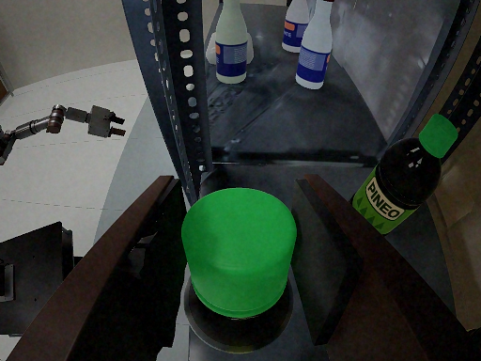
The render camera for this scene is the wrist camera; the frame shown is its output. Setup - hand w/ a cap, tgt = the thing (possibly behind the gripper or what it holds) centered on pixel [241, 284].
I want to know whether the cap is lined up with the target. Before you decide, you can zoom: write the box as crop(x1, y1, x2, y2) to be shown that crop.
crop(180, 190, 340, 350)
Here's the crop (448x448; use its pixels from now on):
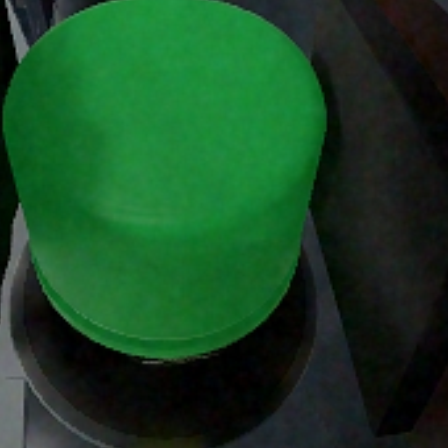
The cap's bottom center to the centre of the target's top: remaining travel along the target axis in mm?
Can't tell exactly from nearly end-on: about 5 to 16 mm. A look from the side would help.
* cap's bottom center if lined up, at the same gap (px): (172, 257)
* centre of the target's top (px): (171, 266)
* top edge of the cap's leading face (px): (165, 137)
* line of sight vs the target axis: 9°
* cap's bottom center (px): (165, 237)
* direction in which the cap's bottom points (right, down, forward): [0.00, 0.81, 0.59]
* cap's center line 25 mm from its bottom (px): (163, 88)
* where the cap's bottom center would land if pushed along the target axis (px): (164, 248)
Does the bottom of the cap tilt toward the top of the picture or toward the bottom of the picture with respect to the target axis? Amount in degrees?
down, 19°
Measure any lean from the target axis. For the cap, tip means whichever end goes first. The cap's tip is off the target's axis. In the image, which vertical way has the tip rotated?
Down
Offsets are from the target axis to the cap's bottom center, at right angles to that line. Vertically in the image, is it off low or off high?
High
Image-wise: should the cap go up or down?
Down
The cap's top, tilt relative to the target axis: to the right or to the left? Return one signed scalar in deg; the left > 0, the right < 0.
1
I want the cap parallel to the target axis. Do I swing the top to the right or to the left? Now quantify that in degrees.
right, 1°
